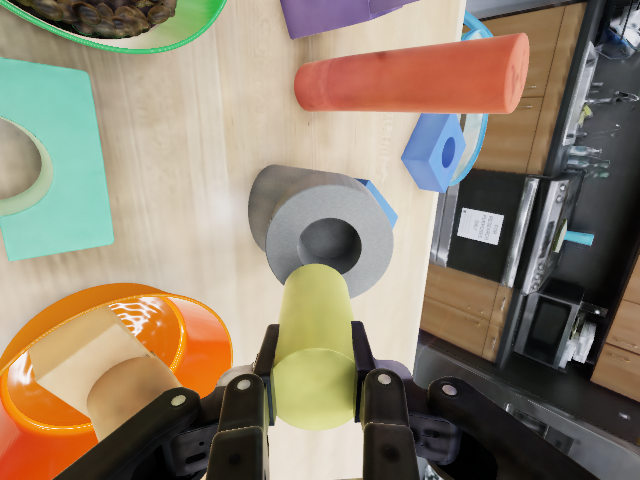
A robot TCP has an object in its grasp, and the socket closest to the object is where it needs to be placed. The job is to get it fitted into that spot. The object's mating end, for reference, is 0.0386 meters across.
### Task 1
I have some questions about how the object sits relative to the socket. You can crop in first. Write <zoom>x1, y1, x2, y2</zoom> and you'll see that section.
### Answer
<zoom>150, 160, 420, 430</zoom>
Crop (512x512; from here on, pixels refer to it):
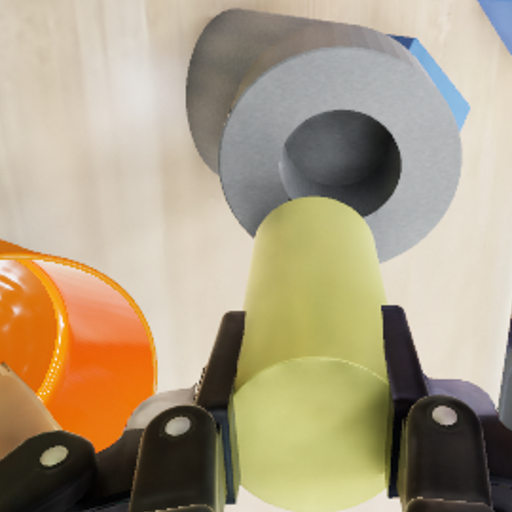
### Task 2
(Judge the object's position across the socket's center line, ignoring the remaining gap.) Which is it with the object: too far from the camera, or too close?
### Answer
Too far from the camera, 21.2 mm.
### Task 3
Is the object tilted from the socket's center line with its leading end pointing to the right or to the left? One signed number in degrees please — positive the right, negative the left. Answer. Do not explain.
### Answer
0
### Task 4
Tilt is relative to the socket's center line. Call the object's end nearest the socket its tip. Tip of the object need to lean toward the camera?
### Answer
Yes
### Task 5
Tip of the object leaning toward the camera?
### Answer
No
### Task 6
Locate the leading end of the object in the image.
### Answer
(314, 252)
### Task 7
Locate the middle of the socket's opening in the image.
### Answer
(340, 168)
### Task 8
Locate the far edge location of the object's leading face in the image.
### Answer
(317, 304)
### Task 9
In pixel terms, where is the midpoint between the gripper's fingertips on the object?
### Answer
(314, 341)
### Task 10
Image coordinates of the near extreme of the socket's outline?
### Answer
(338, 109)
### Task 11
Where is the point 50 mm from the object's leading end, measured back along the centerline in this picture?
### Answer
(314, 357)
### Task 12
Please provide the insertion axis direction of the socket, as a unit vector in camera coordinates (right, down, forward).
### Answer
[-0.02, -0.38, 0.92]
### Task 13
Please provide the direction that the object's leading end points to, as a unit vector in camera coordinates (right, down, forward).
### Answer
[-0.01, -0.34, 0.94]
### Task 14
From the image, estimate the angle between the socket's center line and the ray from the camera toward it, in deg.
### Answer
24°
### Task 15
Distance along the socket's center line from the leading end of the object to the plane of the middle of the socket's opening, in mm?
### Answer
15.9 mm
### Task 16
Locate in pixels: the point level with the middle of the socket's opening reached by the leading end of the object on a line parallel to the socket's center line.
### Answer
(314, 226)
